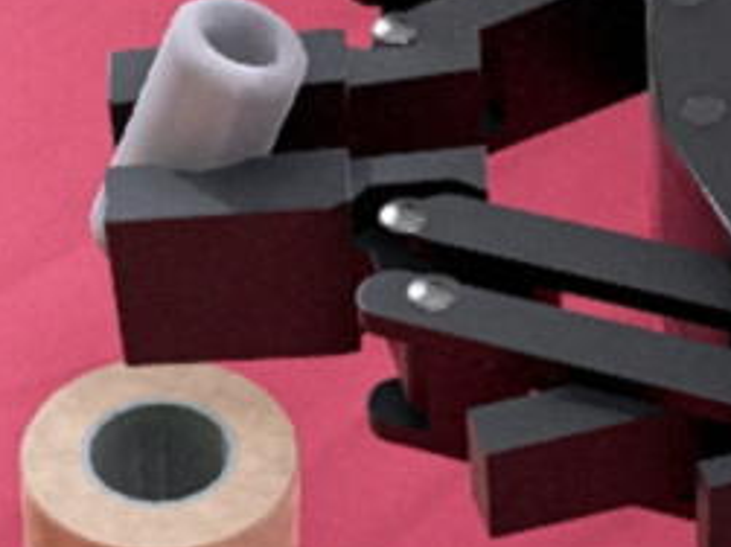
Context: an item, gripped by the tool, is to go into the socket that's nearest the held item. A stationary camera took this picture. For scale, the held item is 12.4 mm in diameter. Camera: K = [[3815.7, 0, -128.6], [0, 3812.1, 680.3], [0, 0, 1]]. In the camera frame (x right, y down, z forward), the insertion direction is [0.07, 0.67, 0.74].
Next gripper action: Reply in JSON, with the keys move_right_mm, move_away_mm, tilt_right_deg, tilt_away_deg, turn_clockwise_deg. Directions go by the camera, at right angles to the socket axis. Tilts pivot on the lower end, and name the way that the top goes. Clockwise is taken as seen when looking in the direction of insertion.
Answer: {"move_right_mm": 0.1, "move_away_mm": -2.5, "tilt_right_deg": -19, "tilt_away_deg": 0, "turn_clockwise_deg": 0}
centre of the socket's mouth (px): (158, 452)
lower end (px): (152, 242)
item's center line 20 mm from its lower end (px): (224, 79)
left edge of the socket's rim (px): (88, 454)
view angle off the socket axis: 45°
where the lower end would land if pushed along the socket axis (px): (157, 433)
